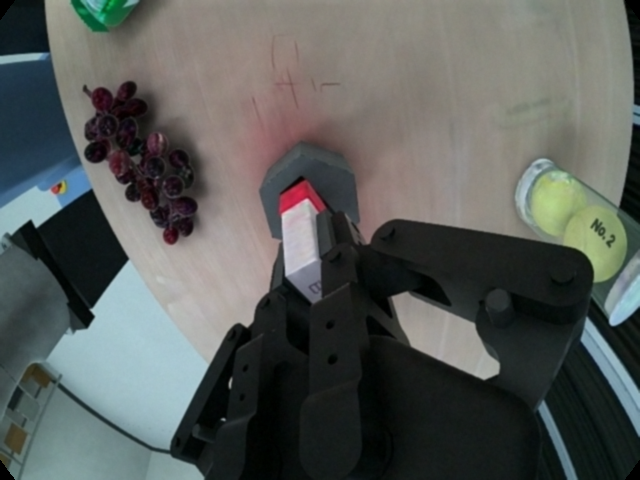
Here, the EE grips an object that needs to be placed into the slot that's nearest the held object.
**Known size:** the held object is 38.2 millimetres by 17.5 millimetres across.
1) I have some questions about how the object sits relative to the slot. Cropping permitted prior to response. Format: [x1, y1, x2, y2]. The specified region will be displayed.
[250, 130, 400, 280]
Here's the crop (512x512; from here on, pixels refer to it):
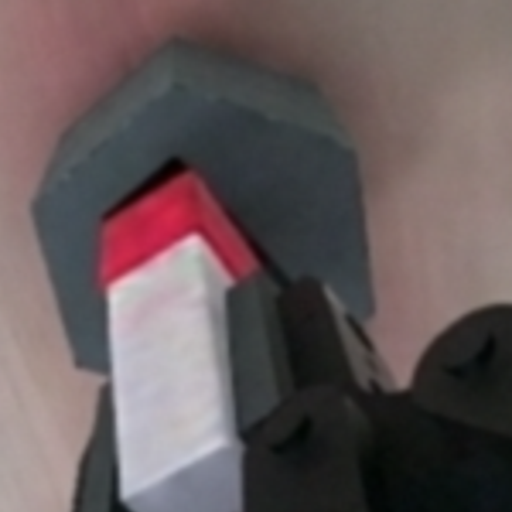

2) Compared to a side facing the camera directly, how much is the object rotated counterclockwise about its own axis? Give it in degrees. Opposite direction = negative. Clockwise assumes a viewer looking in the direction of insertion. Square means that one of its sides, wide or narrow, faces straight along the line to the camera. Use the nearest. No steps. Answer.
24

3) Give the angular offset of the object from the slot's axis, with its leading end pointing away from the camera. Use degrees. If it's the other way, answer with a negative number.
-3

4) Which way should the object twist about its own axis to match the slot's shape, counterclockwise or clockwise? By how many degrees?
Counterclockwise, 8°

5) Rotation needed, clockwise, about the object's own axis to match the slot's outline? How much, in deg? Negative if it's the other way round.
-8

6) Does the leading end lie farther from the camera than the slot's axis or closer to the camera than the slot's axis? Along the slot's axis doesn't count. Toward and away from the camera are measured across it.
Closer

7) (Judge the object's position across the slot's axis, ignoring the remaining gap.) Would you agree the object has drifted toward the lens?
Yes

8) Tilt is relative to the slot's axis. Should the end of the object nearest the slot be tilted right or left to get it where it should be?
right

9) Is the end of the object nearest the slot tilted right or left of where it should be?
left

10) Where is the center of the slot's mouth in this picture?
[208, 262]

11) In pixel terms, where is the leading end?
[209, 281]

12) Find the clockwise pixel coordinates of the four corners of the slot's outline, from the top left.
[98, 219], [175, 153], [312, 304], [237, 360]

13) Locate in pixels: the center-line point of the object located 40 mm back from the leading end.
[232, 426]

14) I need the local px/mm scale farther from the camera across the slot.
5.0

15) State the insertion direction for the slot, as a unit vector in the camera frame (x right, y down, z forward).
[-0.06, -0.51, 0.86]

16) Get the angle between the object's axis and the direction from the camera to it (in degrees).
29°

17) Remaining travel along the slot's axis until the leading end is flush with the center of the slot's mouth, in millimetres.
15 mm

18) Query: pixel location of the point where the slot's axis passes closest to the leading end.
[210, 297]

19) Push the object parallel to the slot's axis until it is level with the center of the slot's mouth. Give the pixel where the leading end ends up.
[207, 247]

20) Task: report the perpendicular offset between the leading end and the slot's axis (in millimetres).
3 mm
